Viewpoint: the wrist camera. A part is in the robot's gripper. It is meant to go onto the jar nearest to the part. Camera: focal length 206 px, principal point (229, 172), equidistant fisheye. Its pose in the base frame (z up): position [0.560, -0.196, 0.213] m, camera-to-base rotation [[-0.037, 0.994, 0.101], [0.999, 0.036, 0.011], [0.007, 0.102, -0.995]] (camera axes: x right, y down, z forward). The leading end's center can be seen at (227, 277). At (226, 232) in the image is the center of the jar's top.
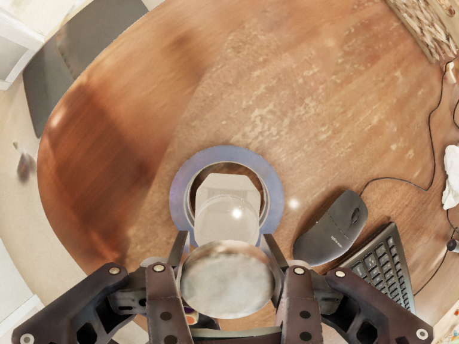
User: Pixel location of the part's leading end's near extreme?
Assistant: (227, 238)

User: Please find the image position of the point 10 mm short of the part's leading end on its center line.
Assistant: (227, 290)

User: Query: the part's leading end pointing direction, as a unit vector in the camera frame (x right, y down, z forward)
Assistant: [-0.02, -0.20, 0.98]

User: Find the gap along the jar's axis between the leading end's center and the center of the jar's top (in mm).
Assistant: 19 mm

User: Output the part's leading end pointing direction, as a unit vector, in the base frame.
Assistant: [-0.10, -0.01, -0.99]

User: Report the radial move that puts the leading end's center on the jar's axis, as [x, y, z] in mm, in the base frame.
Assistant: [-16.6, -1.0, 0.0]

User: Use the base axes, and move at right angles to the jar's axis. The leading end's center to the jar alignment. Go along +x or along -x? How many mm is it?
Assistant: -x, 17 mm

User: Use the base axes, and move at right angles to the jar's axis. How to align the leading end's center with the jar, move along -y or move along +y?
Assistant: -y

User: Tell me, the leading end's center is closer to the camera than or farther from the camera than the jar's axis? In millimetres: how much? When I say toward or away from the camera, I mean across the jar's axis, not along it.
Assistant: Farther, 17 mm

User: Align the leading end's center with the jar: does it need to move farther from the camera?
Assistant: No

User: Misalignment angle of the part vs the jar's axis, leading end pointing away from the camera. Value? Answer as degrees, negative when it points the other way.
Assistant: -6
